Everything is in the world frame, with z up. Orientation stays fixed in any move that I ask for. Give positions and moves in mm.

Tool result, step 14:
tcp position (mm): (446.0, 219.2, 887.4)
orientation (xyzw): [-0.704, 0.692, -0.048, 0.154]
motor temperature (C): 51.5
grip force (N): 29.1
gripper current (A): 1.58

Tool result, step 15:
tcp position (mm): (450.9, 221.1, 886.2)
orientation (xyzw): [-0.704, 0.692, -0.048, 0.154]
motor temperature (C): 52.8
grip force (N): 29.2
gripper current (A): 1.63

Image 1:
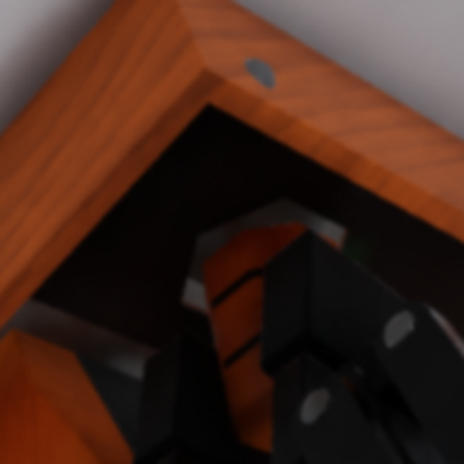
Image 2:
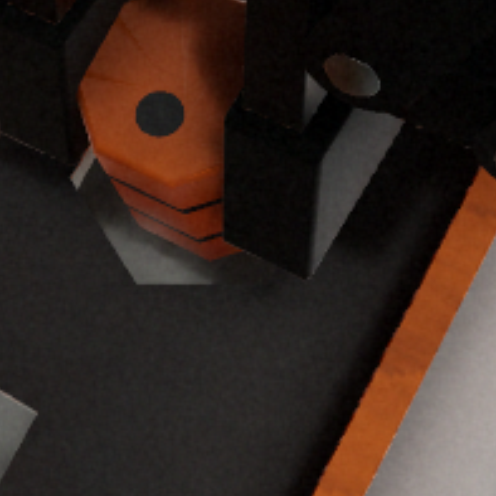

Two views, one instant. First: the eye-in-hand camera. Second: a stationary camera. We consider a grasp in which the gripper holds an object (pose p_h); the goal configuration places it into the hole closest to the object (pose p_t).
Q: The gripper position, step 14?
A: (446.0, 219.2, 887.4)
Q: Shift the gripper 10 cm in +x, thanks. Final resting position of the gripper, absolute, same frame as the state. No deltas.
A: (550.9, 221.1, 886.2)
